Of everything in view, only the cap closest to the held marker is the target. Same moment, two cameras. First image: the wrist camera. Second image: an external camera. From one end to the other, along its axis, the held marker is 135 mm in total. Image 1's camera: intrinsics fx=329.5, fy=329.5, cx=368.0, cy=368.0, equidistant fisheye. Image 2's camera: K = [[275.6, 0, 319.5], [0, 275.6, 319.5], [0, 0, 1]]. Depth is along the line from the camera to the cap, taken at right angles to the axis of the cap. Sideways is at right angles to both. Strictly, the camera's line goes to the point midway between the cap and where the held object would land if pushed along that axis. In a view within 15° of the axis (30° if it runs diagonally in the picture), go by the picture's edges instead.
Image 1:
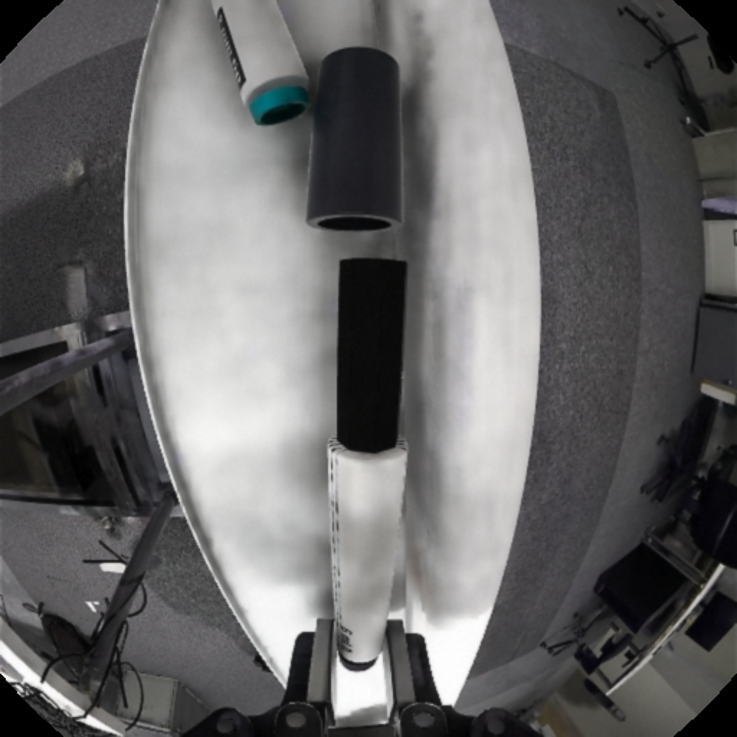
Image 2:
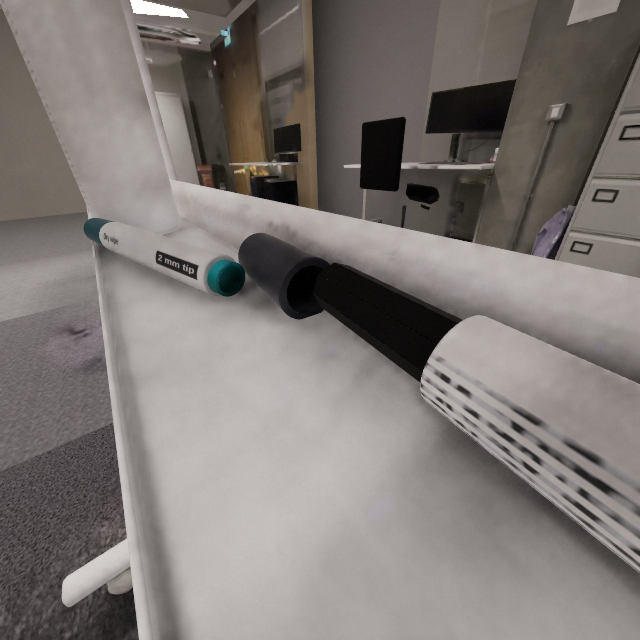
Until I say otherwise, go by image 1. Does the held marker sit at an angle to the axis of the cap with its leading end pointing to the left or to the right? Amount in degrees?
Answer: 1° right
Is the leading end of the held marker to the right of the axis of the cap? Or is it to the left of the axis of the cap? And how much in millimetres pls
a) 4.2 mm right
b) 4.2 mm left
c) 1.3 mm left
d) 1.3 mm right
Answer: a
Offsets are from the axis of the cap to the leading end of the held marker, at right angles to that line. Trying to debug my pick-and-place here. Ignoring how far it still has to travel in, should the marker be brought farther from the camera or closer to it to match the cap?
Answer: Farther
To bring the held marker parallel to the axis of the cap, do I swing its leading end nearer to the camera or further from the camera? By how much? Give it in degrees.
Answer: 0°
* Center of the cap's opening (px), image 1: (354, 222)
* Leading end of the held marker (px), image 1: (374, 261)
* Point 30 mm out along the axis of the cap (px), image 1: (352, 364)
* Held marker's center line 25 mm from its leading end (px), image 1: (370, 383)
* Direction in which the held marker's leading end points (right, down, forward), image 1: [0.03, -0.97, -0.23]
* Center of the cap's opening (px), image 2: (308, 289)
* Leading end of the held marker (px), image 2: (334, 286)
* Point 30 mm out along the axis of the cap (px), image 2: (375, 336)
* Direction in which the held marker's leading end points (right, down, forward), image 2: [-0.51, -0.43, 0.74]
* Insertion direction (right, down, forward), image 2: [-0.53, -0.43, 0.73]
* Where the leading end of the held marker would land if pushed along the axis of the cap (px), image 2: (318, 276)
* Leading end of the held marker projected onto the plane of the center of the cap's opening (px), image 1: (375, 220)
